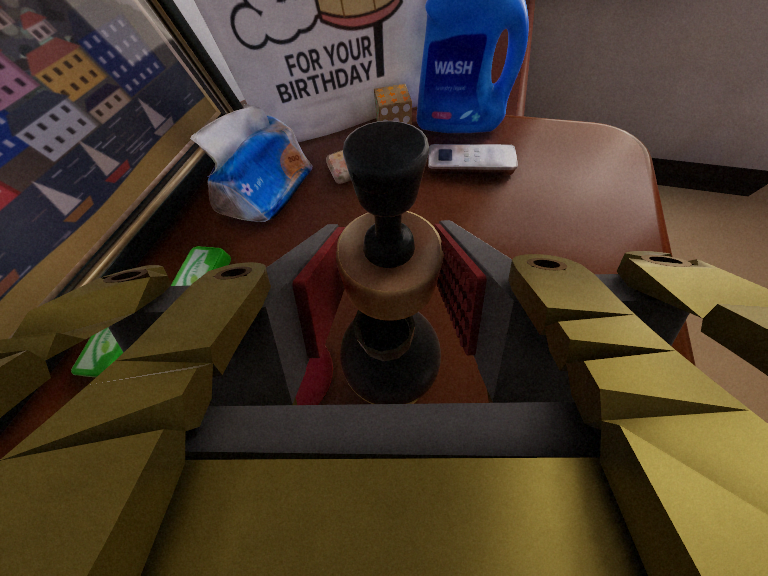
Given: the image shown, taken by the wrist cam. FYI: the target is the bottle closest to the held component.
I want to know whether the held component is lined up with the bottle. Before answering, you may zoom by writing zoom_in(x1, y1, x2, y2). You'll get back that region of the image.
zoom_in(260, 70, 560, 370)
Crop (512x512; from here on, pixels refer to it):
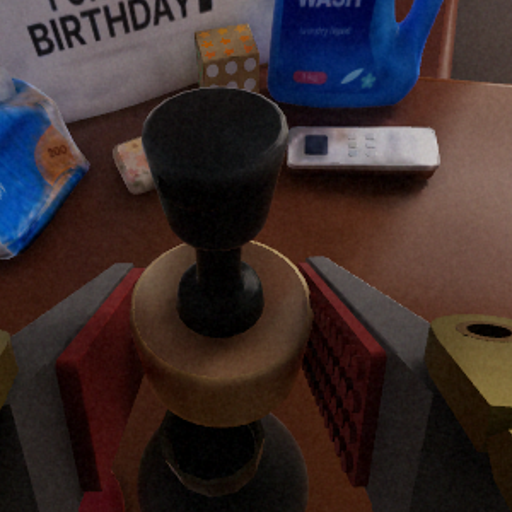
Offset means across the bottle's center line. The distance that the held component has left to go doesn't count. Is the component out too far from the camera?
Yes
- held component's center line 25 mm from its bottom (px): (219, 291)
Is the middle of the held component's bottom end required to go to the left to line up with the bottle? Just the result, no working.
yes
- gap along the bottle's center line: 32 mm
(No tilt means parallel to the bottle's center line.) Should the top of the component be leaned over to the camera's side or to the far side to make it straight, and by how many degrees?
To the camera's side, 2 degrees.
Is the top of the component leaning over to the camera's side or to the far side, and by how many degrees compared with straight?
To the far side, 2 degrees.
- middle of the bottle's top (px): (211, 432)
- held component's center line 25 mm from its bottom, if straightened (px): (215, 296)
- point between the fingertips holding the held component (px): (220, 309)
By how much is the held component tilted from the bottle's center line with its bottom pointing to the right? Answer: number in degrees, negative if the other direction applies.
-2
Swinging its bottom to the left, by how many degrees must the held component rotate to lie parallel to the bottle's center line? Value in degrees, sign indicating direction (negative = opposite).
-2
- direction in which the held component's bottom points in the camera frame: [0.04, 0.48, 0.87]
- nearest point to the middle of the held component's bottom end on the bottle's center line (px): (201, 389)
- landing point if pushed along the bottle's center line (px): (226, 406)
